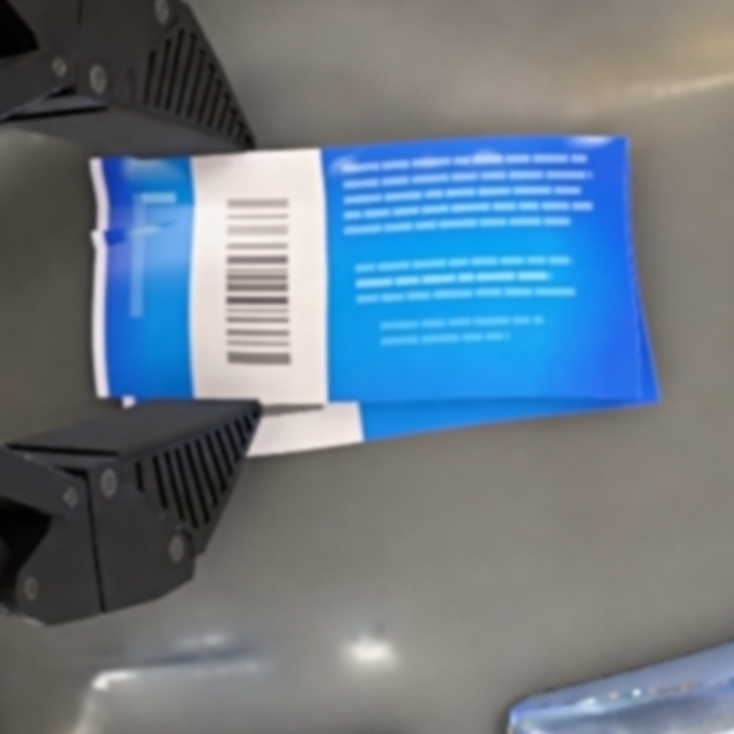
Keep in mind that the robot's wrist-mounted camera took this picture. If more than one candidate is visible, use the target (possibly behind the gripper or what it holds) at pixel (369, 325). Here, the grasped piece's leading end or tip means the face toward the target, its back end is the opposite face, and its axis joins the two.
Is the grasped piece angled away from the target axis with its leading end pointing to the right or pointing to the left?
right

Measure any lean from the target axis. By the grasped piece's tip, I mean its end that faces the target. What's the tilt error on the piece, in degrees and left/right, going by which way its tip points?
4.5° right

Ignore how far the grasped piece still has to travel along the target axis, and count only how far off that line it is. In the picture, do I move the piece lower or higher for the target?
Move it lower in the picture.

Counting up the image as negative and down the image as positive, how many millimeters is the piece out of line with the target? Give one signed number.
-8.1 mm

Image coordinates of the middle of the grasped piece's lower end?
[345, 290]

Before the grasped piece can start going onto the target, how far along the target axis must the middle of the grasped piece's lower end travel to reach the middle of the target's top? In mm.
Can't tell exactly from nearly end-on: about 1 to 23 mm. A side view would help.

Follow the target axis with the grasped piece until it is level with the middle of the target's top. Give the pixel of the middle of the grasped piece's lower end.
[348, 289]

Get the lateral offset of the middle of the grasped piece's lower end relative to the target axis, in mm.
9.4 mm
